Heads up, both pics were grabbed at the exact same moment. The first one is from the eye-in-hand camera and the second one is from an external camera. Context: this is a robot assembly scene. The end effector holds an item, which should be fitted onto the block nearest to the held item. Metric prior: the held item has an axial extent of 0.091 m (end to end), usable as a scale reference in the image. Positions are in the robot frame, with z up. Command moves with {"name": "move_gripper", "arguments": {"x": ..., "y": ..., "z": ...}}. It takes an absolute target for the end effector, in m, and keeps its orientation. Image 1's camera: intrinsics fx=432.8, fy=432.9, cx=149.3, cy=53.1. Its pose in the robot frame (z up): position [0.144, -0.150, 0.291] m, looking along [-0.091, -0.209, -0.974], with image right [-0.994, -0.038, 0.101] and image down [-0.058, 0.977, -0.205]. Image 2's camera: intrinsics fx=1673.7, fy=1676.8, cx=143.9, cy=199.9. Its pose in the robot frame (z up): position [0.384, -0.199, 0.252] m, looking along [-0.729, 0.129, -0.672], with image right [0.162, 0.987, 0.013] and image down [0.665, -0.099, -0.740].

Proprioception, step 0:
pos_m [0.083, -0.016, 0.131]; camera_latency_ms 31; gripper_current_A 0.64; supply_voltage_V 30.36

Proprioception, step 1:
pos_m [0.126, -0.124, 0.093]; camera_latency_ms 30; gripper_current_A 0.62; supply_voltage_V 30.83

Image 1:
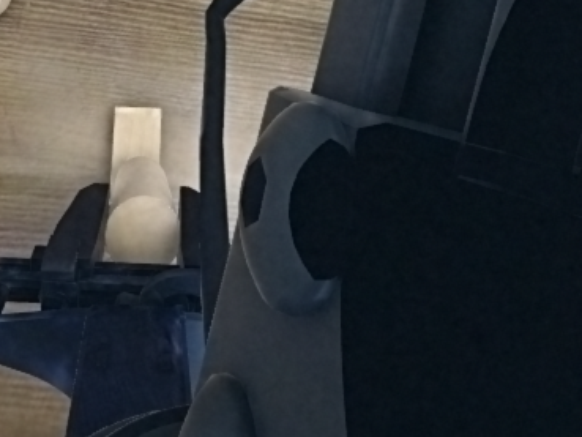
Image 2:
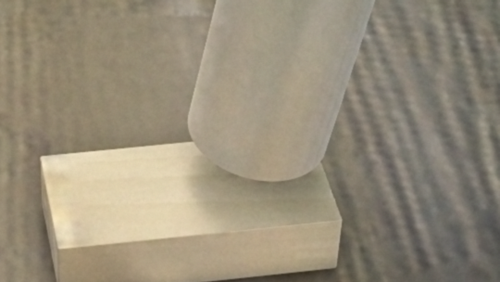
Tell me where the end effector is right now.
[0.126, -0.124, 0.093]
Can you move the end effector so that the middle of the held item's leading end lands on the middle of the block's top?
{"name": "move_gripper", "arguments": {"x": 0.129, "y": -0.139, "z": 0.082}}
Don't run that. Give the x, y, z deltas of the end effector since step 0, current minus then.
[0.043, -0.108, -0.038]
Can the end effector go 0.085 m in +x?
{"name": "move_gripper", "arguments": {"x": 0.211, "y": -0.124, "z": 0.093}}
